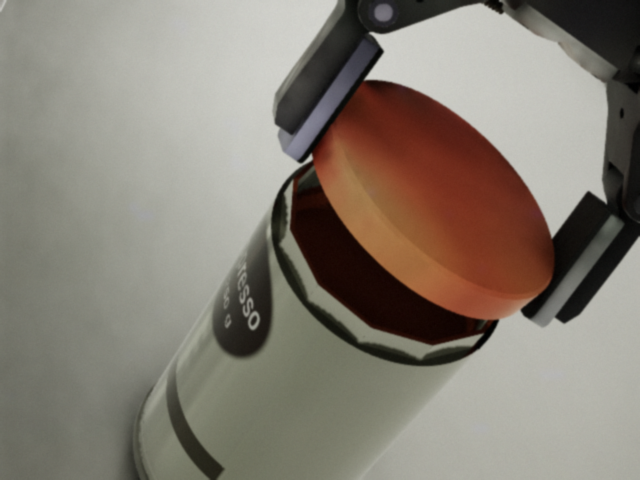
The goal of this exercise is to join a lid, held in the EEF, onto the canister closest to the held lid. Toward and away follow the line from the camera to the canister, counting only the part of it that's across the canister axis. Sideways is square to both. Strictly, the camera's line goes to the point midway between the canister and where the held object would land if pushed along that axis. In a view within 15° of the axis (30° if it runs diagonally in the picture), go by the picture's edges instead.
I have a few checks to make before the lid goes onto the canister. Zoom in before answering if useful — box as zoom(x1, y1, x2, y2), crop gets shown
zoom(160, 0, 550, 390)
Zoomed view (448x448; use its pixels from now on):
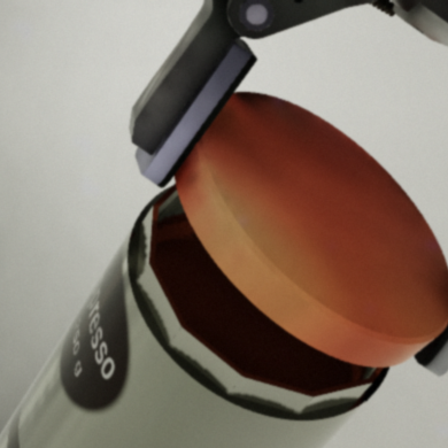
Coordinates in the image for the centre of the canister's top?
[279, 273]
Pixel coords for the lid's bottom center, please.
[303, 238]
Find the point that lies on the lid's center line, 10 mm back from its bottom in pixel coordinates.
[329, 211]
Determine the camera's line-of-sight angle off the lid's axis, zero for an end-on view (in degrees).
61.7 deg
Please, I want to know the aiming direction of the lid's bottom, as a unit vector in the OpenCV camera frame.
[-0.58, 0.62, 0.53]
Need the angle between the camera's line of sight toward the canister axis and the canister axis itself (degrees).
45.5 deg
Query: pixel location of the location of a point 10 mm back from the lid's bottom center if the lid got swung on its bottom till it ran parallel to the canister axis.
[322, 213]
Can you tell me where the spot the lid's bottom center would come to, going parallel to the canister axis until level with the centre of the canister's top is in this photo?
[278, 271]
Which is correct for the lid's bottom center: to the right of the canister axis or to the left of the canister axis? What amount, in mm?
0 mm
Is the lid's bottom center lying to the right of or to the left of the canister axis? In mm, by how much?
0 mm
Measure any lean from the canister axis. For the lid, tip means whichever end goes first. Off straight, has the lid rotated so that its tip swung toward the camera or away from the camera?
Toward the camera
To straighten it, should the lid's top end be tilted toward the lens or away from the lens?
Toward the lens, 14.7 degrees.
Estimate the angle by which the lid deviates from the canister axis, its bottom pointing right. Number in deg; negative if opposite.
-6.2
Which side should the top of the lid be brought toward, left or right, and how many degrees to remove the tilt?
Left, 6.2°
